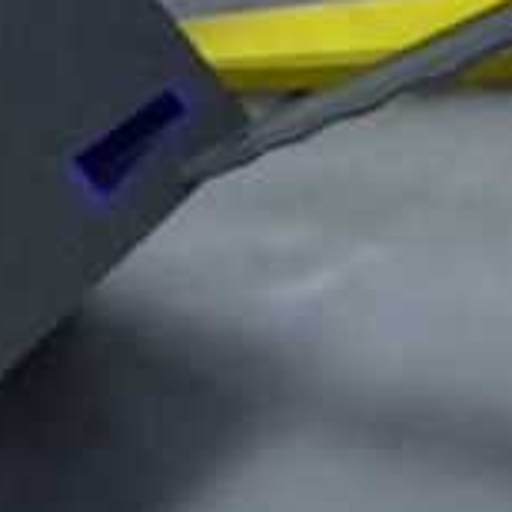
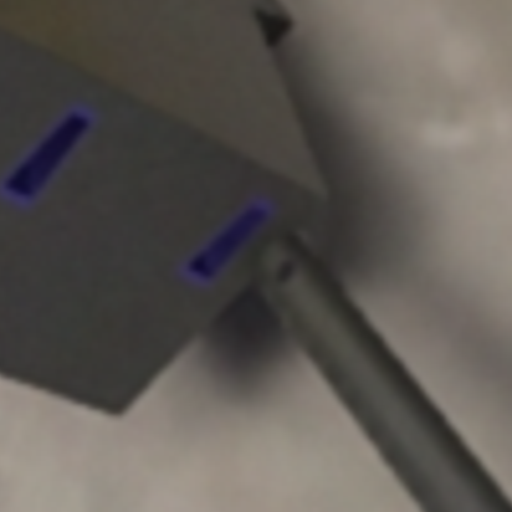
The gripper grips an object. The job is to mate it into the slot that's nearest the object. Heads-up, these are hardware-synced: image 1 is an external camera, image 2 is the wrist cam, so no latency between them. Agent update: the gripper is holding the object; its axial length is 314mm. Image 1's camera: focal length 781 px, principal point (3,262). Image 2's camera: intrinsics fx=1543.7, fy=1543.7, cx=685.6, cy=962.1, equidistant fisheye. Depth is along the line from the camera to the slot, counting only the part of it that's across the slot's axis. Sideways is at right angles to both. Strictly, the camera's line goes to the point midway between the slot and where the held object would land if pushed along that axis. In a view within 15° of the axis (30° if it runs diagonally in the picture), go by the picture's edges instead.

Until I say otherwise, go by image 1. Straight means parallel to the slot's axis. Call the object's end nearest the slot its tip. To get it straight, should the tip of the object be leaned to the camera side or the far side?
Lean it 12° to the far side.
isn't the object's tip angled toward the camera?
yes
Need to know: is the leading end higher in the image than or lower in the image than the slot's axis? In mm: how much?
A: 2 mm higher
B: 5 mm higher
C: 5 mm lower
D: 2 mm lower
C
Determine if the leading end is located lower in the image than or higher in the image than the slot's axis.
lower
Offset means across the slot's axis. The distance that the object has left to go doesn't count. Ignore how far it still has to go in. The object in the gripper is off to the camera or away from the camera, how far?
Away from the camera, 3 mm.
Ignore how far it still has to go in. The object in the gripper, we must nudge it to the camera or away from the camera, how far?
To the camera, 3 mm.
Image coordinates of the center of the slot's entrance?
(137,141)
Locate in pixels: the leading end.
(186,169)
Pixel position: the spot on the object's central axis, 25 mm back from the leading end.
(404,69)
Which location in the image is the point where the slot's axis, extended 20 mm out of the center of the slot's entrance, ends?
(254,69)
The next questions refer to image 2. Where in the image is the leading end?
(268,249)
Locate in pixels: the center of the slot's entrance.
(231,242)
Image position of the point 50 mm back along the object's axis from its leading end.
(419,445)
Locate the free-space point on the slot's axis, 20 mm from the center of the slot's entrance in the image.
(260,330)
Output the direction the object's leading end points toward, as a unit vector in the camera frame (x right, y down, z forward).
[-0.55, -0.78, 0.31]
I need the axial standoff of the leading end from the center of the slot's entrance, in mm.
1 mm
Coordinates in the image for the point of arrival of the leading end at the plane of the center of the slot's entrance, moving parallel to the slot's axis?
(267,246)
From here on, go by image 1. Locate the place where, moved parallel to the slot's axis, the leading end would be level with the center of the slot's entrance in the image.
(183,170)
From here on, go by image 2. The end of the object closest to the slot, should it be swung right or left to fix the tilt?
It should be swung right.
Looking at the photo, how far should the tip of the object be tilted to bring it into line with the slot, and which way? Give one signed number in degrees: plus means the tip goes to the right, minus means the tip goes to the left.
11°
